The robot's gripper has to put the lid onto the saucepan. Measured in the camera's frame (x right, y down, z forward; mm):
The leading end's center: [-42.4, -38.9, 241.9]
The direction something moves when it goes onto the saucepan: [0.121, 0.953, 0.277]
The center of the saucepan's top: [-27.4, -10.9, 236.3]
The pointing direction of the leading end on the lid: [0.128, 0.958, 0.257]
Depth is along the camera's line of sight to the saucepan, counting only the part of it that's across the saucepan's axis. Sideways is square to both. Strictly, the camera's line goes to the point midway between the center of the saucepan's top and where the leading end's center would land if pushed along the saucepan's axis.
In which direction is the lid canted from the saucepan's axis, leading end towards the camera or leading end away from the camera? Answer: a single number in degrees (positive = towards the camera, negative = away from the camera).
1

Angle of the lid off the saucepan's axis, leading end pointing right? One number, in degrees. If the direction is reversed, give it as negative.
0

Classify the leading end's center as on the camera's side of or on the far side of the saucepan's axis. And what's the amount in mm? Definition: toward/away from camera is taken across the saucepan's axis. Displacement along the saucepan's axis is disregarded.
Far side, 15.0 mm

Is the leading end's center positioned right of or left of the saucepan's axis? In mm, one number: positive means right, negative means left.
-9.4
